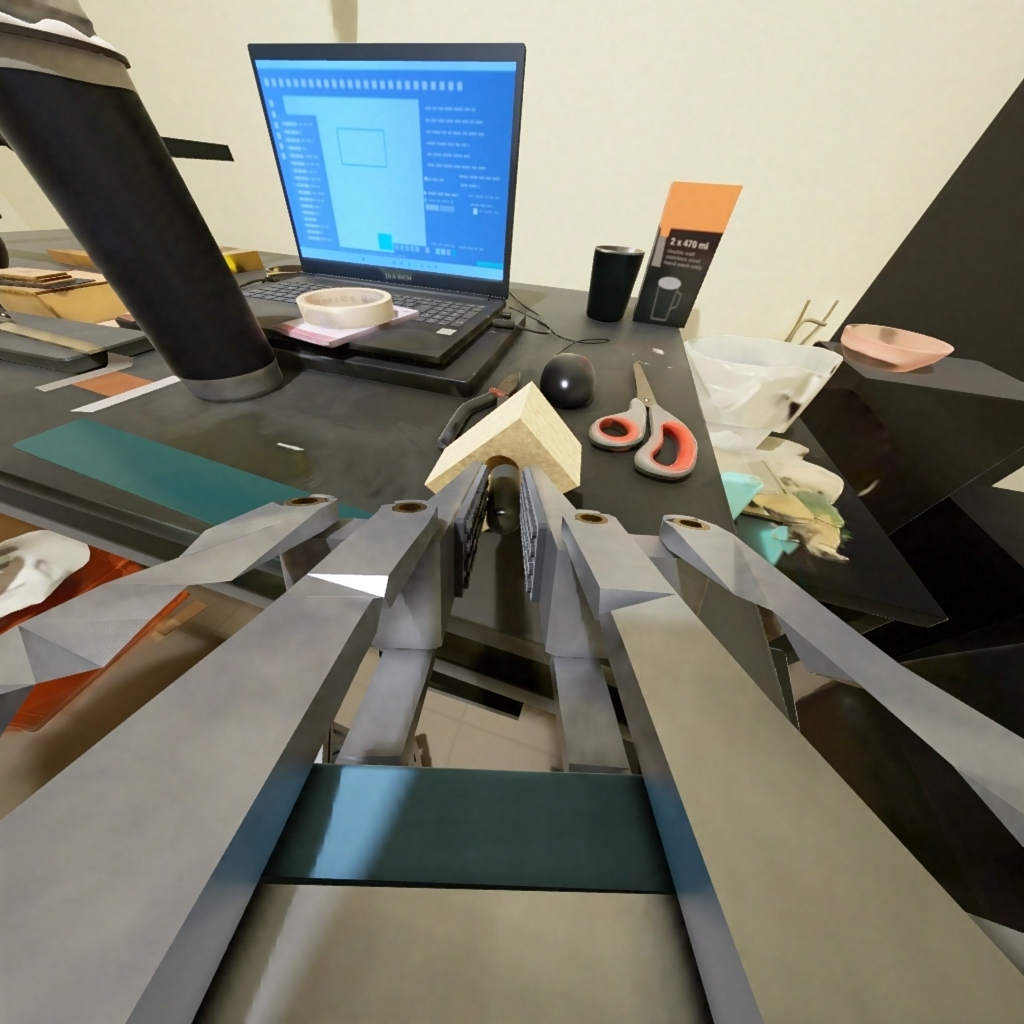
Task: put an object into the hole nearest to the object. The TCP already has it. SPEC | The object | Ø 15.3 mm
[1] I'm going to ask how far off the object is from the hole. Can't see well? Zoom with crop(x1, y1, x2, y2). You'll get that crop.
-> crop(460, 440, 590, 570)
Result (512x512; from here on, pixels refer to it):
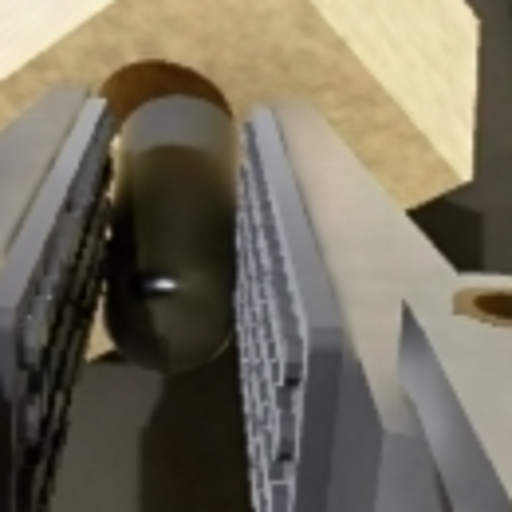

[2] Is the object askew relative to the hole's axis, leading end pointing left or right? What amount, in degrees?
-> Left, 8°

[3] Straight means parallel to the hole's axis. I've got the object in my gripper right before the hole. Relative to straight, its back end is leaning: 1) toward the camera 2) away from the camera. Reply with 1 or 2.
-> 1

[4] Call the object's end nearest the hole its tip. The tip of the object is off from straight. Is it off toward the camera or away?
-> away

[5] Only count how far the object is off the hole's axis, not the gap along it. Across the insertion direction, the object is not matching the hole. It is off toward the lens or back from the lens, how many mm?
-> Toward the lens, 1.1 mm.

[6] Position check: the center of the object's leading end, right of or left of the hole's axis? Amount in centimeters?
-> Right, 0.30 cm

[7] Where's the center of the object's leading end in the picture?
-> [180, 148]

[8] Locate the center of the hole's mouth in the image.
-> [164, 118]

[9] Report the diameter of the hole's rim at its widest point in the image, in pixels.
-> 142 px

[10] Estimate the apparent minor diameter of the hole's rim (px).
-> 108 px

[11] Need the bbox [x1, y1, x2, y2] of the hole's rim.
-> [96, 59, 234, 172]

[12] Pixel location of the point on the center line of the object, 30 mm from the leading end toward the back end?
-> [168, 313]

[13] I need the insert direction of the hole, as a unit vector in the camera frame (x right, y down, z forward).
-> [0.18, -0.71, 0.68]

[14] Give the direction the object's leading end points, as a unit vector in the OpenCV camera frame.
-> [0.03, -0.67, 0.74]

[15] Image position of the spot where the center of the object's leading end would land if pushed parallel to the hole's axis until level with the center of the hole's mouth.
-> [189, 119]
